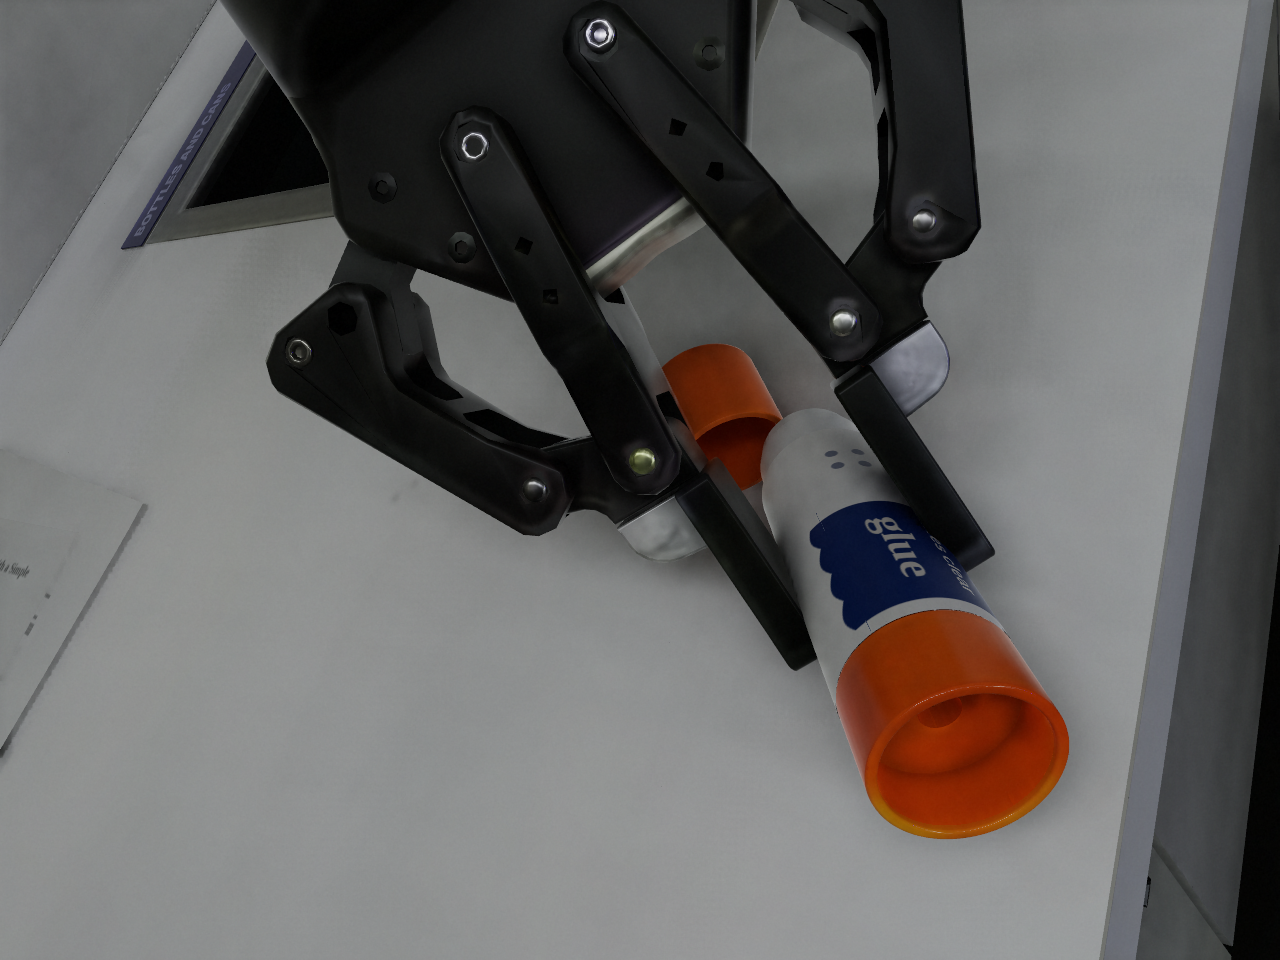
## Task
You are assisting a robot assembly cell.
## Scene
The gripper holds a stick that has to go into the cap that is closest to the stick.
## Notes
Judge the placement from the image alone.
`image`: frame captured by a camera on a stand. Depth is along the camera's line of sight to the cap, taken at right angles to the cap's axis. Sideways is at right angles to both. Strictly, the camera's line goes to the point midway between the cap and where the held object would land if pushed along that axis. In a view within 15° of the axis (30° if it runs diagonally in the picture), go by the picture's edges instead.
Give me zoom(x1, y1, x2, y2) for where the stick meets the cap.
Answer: zoom(510, 280, 1100, 870)
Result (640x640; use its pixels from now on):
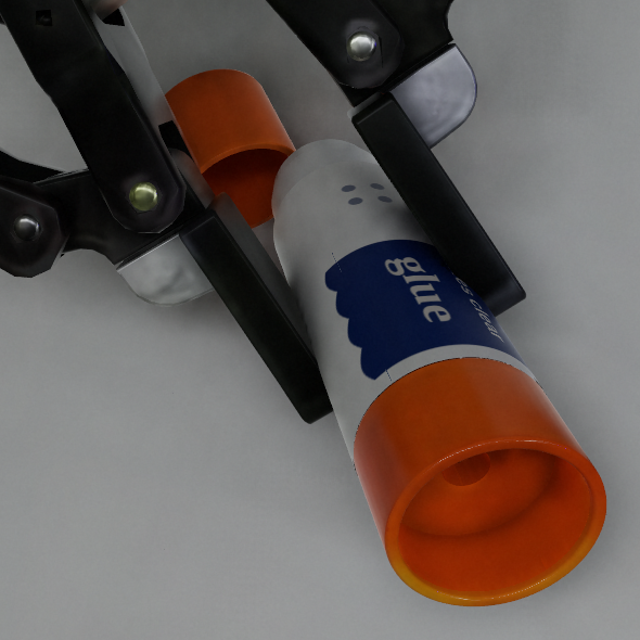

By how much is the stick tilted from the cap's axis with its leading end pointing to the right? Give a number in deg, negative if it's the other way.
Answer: 2

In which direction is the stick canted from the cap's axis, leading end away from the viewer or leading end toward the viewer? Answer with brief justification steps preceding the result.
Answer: If it were straight, the stick would be seen about 54° from end-on
It's seen about 29° from end-on
Its tail end leans 54 - 29 = 25° toward the viewer, so its leading end points away from the viewer
Final answer: Away
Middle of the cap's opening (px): x=242, y=191
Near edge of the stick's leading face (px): x=305, y=144
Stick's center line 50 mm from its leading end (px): x=392, y=321
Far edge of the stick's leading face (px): x=343, y=228
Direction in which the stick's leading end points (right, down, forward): [-0.06, -0.45, 0.89]
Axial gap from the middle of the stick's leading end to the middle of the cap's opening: 6.9 mm
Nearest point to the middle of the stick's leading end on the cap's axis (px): x=253, y=215
